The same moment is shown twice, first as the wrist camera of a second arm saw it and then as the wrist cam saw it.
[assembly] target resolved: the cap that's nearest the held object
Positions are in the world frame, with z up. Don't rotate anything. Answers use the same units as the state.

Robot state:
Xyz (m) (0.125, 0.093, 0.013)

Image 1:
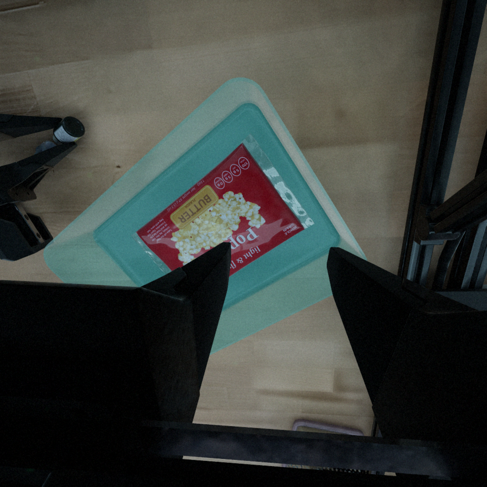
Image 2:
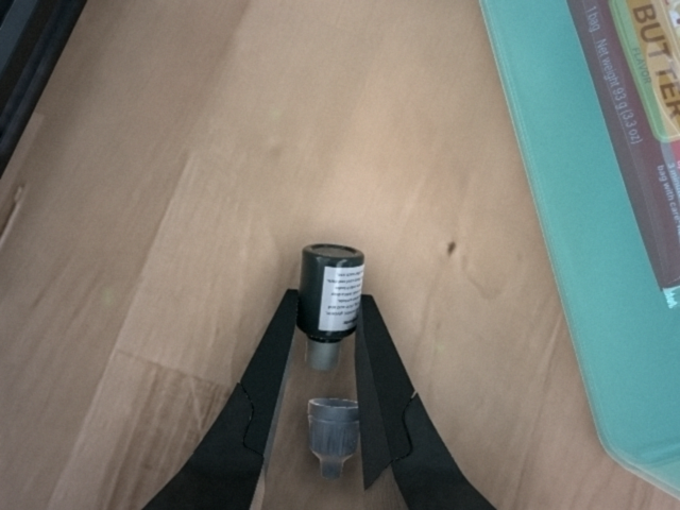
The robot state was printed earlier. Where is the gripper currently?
(0.125, 0.093, 0.013)
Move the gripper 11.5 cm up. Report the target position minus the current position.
(0.000, 0.000, 0.115)
